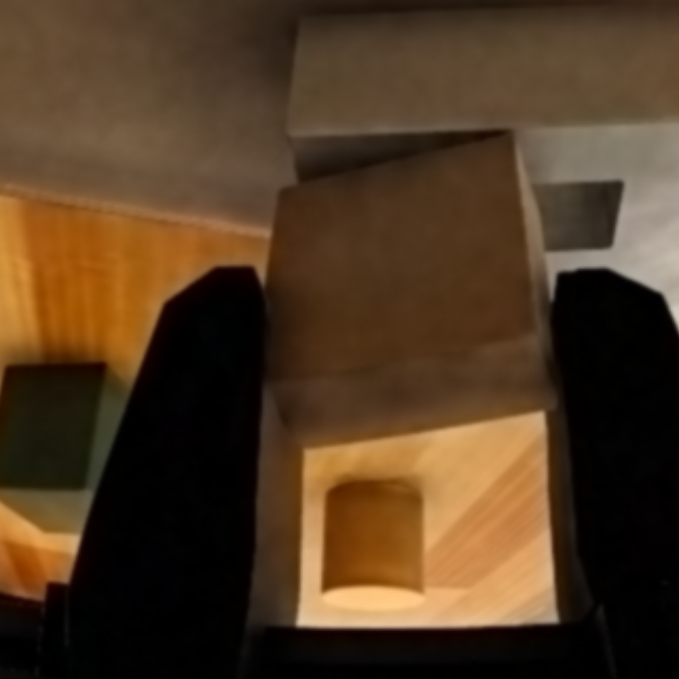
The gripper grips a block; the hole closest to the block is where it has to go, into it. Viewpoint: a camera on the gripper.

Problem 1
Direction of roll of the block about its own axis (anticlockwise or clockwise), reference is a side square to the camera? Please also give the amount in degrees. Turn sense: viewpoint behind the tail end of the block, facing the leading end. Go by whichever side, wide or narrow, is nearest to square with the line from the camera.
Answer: Anticlockwise, 18.3°
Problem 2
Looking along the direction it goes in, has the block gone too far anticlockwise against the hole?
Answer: Yes
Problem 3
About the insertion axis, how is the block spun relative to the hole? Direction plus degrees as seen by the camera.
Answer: CCW 14.9°
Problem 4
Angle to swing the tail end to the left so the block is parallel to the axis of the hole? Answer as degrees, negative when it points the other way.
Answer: 0.2
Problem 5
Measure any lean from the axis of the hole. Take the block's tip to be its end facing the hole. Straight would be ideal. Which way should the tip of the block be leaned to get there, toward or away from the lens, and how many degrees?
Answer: Toward the lens, 7.4°
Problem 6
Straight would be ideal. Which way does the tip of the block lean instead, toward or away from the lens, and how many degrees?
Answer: Away from the lens, 7.4°
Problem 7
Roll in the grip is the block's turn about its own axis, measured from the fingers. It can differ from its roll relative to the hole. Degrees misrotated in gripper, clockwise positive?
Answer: -14.5°
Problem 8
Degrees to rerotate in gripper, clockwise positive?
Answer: +14.5°
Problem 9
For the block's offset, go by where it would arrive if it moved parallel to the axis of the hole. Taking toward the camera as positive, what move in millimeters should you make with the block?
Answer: -7.7 mm
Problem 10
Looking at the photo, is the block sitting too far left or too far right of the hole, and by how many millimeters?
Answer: Too far left, 11.5 mm
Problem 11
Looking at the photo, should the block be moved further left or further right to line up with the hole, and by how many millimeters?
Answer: Further right, 11.5 mm
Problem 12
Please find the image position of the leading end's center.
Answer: (409, 199)
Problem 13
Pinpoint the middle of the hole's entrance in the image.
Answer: (502, 221)
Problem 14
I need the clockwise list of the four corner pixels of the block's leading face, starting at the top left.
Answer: (276, 186), (513, 130), (540, 211), (319, 259)
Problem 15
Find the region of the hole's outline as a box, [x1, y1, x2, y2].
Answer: [380, 180, 625, 257]
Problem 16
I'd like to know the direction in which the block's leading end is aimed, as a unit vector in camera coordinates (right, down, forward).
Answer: [0.00, -0.64, 0.77]
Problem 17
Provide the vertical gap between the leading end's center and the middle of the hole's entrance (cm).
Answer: 0.18 cm
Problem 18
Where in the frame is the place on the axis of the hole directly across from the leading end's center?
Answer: (503, 232)
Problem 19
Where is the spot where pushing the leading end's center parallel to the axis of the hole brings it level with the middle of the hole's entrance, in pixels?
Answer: (409, 188)
